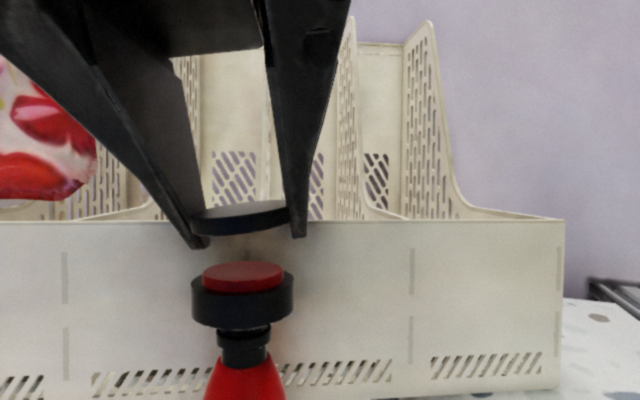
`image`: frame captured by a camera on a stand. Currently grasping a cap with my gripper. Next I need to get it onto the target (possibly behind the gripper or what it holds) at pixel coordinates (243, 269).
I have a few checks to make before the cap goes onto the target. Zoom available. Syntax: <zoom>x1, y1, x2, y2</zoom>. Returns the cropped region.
<zoom>170, 170, 330, 330</zoom>
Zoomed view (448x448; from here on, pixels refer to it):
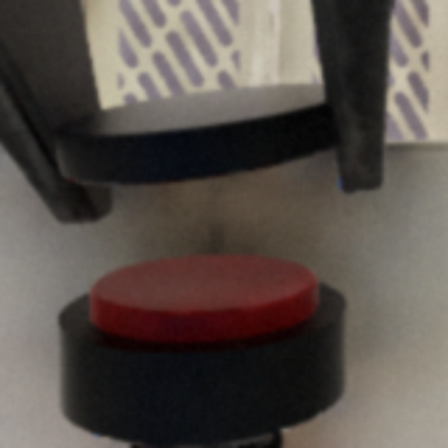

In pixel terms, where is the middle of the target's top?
(206,279)

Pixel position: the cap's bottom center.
(210,151)

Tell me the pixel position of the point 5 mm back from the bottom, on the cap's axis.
(205,116)

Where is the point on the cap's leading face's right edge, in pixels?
(349,131)

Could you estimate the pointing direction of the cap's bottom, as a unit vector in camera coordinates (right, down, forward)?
[0.11, 0.99, 0.12]

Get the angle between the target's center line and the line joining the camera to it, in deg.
75

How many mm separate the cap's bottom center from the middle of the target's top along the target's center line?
17.5 mm

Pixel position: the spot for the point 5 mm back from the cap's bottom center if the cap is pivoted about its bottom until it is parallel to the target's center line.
(210,116)

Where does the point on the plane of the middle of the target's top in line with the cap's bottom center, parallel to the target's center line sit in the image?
(210,273)

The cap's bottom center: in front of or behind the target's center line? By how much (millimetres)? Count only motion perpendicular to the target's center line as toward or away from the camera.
3.2 mm behind

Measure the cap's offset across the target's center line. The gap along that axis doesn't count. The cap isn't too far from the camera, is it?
Yes, it is.

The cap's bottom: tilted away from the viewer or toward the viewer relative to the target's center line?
away

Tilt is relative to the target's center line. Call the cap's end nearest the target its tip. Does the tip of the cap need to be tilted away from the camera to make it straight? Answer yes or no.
no

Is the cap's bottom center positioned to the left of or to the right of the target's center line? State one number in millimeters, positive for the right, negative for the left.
+0.6

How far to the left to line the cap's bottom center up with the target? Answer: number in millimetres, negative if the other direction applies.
+0.6

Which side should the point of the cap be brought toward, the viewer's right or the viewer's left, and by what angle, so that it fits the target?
The viewer's left, 7°

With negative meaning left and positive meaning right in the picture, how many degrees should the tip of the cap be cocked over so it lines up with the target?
-7°
